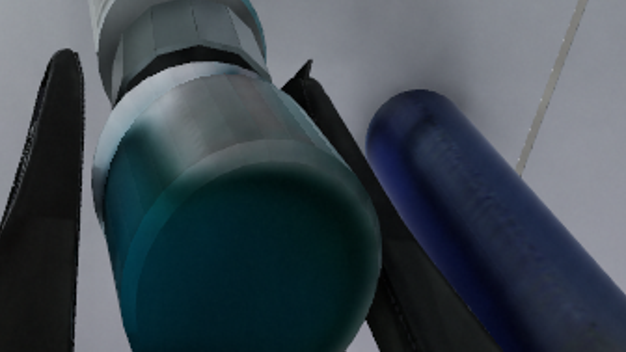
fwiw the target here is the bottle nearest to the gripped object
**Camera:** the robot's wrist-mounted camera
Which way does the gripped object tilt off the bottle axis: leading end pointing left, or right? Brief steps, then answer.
Leading end at [203, 186]
20 mm back along its center line: [235, 277]
If it were straight, that would be at [220, 285]
The difference has a component of 16.0 px right
At about 7.75 px/mm, that's 16.0 / 7.75 = 2.1 mm
Its back end leans asin(2.1 / 20) = 6° that way, so its leading end points left
=> left
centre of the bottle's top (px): [196, 114]
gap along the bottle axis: 19.5 mm
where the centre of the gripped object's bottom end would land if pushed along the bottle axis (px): [192, 119]
